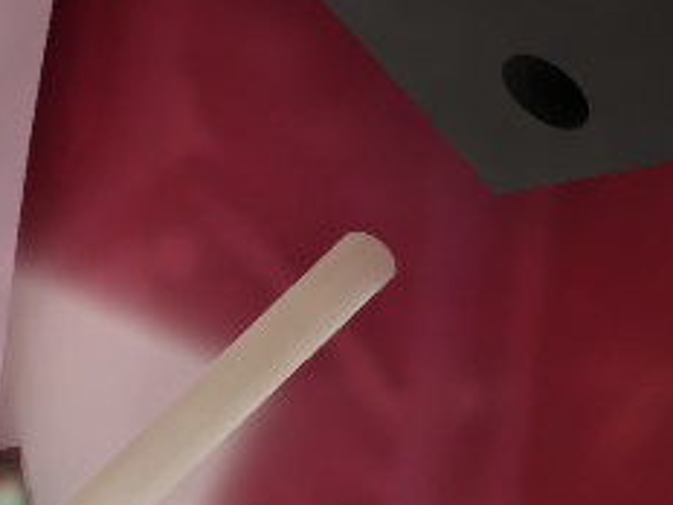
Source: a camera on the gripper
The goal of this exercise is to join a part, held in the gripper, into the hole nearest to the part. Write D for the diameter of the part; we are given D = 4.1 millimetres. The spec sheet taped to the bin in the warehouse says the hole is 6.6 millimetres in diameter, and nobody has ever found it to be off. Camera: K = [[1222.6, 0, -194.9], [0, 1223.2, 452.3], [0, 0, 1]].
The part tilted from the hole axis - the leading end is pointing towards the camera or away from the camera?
Away
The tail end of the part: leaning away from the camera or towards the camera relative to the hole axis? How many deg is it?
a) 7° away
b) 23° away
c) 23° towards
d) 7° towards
d
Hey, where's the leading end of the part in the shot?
(373, 251)
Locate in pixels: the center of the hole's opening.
(544, 92)
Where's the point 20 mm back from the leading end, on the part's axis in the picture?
(165, 451)
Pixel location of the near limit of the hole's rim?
(565, 72)
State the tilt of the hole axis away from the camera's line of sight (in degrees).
62°
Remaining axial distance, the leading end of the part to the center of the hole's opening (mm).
15.1 mm
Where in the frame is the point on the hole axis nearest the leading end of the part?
(374, 250)
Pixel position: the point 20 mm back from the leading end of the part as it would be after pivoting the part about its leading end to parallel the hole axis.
(156, 453)
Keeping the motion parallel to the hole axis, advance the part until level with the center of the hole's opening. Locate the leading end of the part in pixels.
(542, 94)
